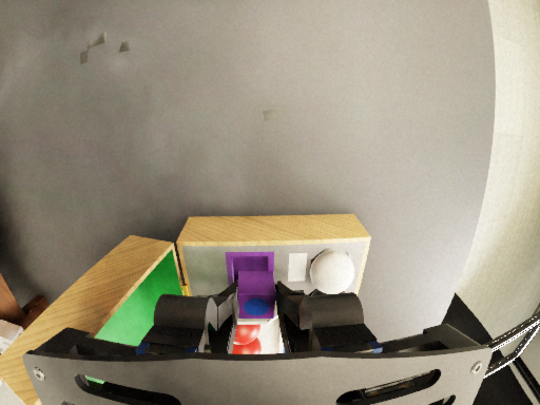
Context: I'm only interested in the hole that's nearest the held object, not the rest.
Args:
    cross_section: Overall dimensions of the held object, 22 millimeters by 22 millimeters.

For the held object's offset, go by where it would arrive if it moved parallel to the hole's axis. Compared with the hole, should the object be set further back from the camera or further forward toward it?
Further forward
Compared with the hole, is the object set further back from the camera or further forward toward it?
Further back
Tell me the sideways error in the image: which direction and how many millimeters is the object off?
Right, 3.8 mm
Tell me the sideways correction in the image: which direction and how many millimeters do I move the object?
Left, 3.8 mm
